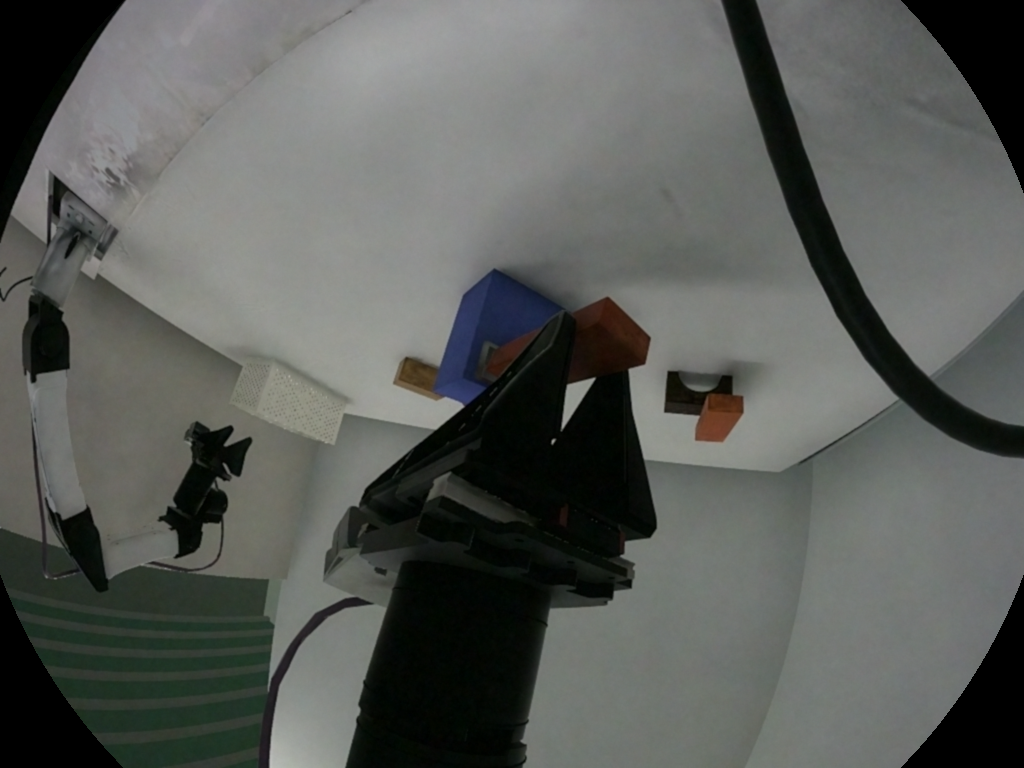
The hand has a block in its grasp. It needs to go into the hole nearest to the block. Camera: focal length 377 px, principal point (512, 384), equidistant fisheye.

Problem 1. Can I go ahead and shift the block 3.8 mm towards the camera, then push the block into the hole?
No. That move goes the wrong way. Twist the block 10° counterclockwise, as seen from its tail end. Shift the block 3.8 mm away from the camera. Then guide it straight in.
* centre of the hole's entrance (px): (509, 371)
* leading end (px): (509, 373)
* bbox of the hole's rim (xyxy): [481, 345, 535, 397]
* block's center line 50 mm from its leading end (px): (566, 352)
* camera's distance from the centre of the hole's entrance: 22.2 cm
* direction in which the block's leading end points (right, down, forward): [-0.54, 0.17, 0.83]
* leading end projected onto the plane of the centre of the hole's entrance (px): (505, 374)
